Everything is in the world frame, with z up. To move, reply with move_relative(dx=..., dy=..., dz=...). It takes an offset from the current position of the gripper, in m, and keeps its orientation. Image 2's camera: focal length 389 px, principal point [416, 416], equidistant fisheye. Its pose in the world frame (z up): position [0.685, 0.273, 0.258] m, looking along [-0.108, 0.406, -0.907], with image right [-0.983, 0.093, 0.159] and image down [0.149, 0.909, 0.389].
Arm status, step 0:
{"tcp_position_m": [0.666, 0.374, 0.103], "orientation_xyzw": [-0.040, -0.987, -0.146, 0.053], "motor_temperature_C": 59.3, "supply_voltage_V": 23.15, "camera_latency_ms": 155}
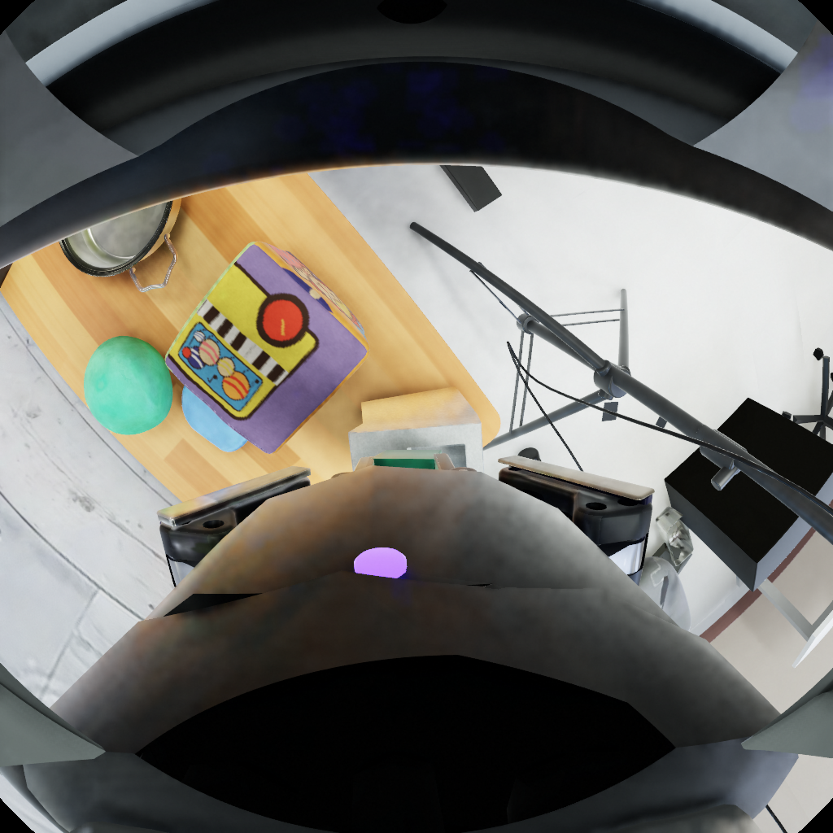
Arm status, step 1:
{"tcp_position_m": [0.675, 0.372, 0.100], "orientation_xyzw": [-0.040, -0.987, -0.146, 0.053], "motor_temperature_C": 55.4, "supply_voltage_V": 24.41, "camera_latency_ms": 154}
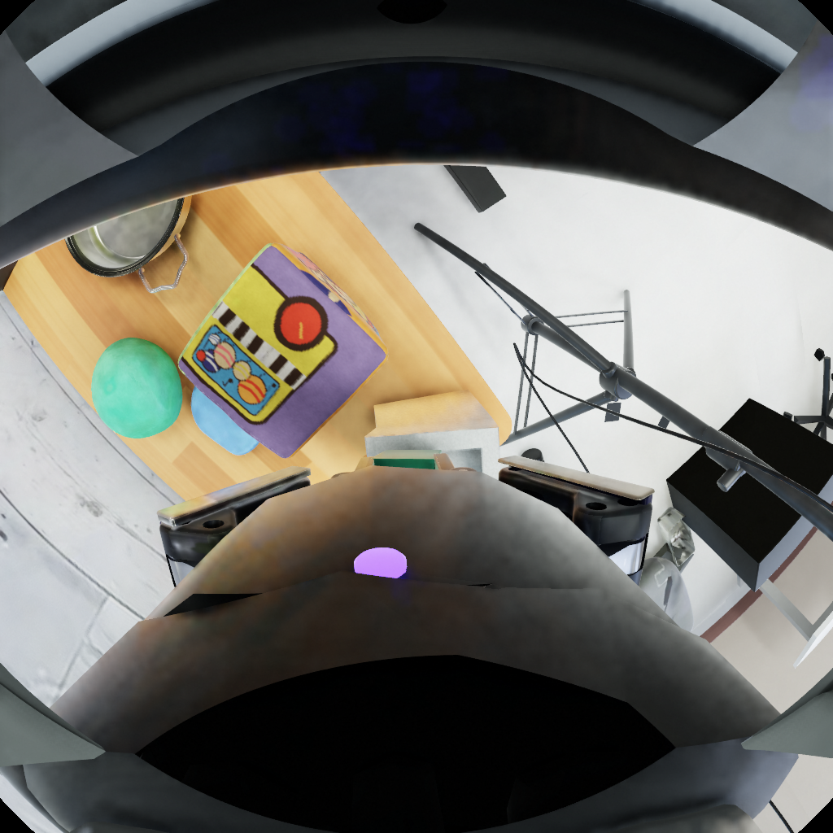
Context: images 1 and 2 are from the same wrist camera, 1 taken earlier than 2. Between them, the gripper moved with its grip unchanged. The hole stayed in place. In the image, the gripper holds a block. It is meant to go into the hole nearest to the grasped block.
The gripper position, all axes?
[0.675, 0.372, 0.100]
